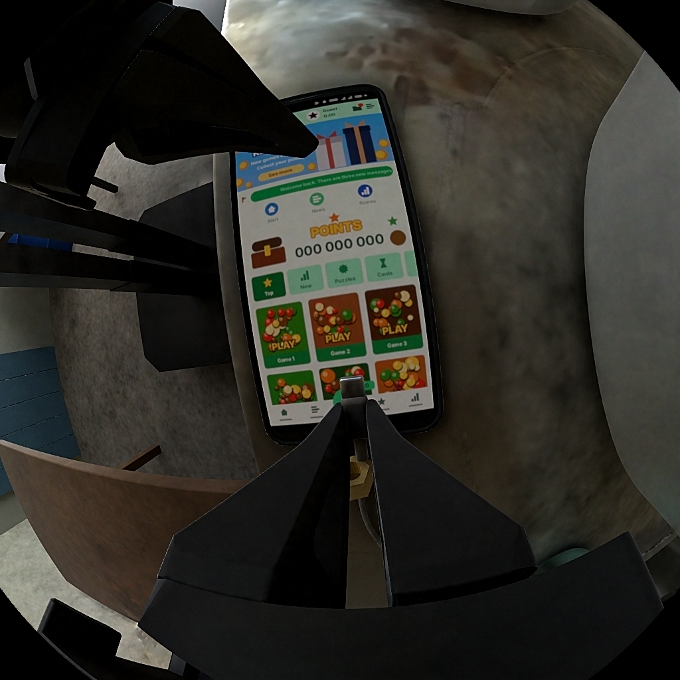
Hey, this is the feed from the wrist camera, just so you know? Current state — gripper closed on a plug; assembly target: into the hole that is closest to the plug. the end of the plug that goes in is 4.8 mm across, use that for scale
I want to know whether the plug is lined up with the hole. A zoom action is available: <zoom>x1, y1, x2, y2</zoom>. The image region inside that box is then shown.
<zoom>300, 390, 420, 510</zoom>
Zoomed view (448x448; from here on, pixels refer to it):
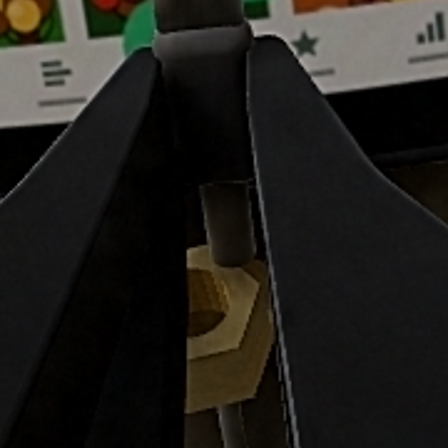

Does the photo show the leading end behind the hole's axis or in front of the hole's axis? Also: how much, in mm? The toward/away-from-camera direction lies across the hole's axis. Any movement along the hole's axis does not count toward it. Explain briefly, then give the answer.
Leading end at x=232, y=252, hole at x=189, y=302
Gap along the axis ≈ 2.2 mm
Pushed straight in, it lands at x=235, y=262
Its miss has a component of 25.7 px away from the viewer
Scale that way ≈ 7.99 px/mm
Offset = 25.7 / 7.99 = 3.2 mm
So: 3.2 mm behind

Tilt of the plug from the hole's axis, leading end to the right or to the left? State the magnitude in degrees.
5° left

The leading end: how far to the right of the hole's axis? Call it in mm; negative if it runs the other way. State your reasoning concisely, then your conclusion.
Leading end at x=232, y=252, hole at x=189, y=302
Gap along the axis ≈ 2.2 mm
Pushed straight in, it lands at x=235, y=262
Its miss has a component of 55.8 px to the right
Scale that way ≈ 9.49 px/mm
Offset = 55.8 / 9.49 = 5.9 mm
So: 5.9

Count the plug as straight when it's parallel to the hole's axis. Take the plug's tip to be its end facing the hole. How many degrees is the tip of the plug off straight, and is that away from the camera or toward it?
14°, toward the camera

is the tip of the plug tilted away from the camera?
no
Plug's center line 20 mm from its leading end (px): x=212, y=106
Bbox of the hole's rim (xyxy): [149, 268, 229, 338]
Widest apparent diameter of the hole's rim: 81 px
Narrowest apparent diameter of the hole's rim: 69 px
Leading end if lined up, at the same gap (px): x=186, y=293
